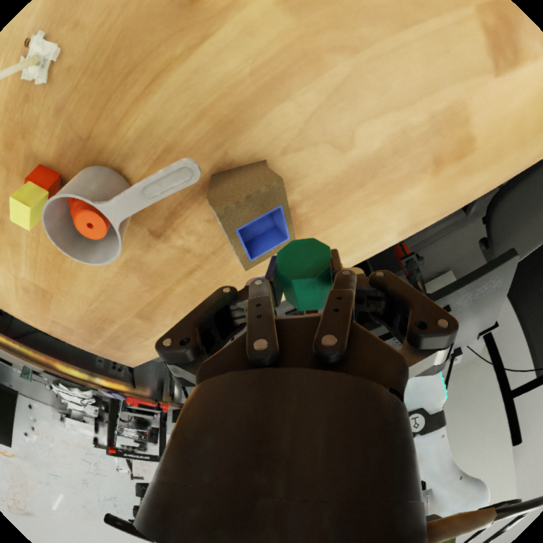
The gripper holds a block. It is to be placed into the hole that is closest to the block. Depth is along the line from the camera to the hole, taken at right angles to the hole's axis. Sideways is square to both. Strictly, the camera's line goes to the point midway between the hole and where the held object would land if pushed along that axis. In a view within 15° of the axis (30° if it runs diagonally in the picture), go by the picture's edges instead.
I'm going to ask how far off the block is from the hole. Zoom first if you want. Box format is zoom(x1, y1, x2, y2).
zoom(210, 170, 360, 320)
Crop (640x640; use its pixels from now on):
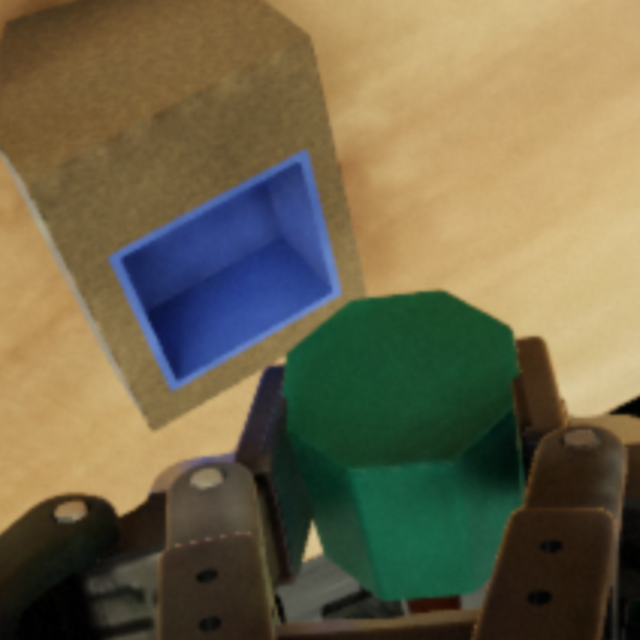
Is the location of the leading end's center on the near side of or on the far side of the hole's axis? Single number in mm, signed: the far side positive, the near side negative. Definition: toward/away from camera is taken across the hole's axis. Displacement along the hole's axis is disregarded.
1
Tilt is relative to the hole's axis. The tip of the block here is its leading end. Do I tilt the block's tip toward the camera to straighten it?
Yes.
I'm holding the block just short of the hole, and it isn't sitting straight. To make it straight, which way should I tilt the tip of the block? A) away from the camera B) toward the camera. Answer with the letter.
B
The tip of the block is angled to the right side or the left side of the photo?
It is angled to the left side.
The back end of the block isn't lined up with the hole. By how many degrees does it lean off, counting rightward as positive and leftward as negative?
+14.7°
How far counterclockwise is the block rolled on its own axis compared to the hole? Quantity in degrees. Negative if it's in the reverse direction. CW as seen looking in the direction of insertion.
-2.7
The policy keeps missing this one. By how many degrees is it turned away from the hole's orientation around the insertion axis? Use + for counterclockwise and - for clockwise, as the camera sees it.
-2.7°
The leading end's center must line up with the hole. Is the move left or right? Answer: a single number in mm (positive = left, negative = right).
1
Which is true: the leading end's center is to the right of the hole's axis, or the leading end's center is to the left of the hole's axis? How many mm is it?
Right, 1 mm
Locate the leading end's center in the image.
x=338, y=397
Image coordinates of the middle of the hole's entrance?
x=235, y=276
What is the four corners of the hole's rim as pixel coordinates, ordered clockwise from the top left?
x=120, y=258, x=300, y=160, x=333, y=292, x=176, y=382
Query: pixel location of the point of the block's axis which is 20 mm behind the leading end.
x=419, y=450
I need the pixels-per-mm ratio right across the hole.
5.0
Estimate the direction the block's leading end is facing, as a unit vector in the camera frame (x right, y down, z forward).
[-0.64, -0.47, 0.61]
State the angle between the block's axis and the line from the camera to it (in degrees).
55.0°
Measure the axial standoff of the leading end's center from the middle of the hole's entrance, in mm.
38 mm
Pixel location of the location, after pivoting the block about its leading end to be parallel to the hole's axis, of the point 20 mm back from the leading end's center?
x=399, y=473
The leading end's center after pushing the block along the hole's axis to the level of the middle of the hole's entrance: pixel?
x=239, y=277
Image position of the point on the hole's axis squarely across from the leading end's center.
x=333, y=397
